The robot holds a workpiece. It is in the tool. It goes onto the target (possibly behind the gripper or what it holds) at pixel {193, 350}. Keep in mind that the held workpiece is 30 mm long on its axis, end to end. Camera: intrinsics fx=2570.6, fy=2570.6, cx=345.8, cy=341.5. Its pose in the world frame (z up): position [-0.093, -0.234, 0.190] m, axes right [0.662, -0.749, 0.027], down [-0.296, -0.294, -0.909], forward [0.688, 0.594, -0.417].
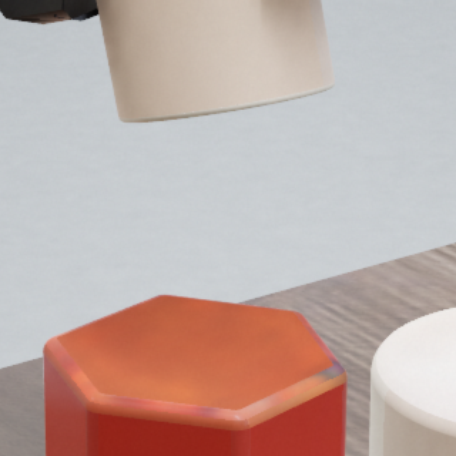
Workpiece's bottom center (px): [227, 104]
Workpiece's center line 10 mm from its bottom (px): [215, 28]
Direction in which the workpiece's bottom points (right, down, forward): [0.16, 0.97, 0.17]
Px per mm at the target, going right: 7.3
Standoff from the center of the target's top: 36 mm
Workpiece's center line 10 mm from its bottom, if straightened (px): [228, 31]
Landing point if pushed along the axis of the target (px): [225, 354]
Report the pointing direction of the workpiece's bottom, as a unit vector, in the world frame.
[-0.07, -0.30, -0.95]
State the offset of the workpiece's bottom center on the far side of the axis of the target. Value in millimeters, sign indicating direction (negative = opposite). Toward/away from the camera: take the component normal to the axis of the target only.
-1
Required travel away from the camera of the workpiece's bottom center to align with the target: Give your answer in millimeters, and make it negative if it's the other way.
1
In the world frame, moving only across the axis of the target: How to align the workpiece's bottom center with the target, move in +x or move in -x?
-x
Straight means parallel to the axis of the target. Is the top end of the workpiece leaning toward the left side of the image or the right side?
Left side
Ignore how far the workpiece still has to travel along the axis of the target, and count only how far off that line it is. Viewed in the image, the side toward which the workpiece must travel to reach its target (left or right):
Left
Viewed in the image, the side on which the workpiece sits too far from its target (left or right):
Right
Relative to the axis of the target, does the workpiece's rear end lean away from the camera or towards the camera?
Away
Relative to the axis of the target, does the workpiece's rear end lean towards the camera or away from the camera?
Away
